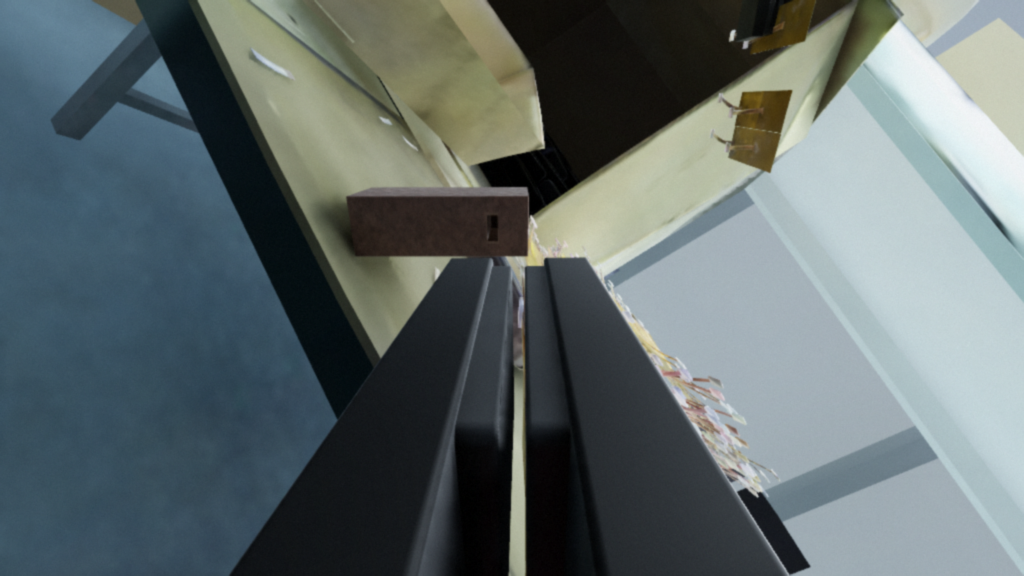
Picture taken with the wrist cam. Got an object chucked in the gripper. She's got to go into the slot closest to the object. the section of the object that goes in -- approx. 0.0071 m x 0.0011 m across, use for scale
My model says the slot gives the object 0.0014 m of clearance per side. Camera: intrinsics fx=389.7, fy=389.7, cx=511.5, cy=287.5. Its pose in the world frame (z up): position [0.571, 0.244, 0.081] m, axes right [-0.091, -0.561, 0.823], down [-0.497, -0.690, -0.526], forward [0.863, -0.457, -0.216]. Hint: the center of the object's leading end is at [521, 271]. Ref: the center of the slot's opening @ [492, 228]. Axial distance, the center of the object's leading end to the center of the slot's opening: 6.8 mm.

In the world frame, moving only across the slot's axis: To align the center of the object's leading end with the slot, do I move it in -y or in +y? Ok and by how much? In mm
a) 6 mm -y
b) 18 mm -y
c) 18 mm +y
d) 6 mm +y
c
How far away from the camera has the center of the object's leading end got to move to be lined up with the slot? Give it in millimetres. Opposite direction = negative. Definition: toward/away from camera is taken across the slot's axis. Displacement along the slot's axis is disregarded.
-14
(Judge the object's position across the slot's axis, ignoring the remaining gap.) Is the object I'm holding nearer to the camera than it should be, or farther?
It's farther than it should be.
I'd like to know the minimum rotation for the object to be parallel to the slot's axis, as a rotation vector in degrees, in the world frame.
[0, -1, 1]
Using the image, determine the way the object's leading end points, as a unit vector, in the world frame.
[0.98, -0.20, -0.01]
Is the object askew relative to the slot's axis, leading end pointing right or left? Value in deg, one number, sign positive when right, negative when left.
0
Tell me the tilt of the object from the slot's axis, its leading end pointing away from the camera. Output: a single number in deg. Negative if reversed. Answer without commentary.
1
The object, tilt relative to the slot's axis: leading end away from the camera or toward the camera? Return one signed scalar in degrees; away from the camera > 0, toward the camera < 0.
1
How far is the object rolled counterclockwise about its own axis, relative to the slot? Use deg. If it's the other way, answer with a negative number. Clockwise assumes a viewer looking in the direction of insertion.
-4
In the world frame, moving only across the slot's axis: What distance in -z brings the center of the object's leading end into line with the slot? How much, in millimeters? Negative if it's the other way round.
1
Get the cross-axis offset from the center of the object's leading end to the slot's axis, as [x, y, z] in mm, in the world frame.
[3.3, 18.1, -0.6]
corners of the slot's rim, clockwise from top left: [486, 215], [497, 215], [497, 241], [487, 241]
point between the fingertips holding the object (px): [519, 340]
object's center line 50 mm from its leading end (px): [523, 331]
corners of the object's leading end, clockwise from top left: [520, 262], [523, 262], [522, 280], [519, 280]
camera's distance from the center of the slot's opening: 14.9 cm
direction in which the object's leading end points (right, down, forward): [0.01, -0.34, 0.94]
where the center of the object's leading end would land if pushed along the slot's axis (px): [521, 265]
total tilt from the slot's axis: 1°
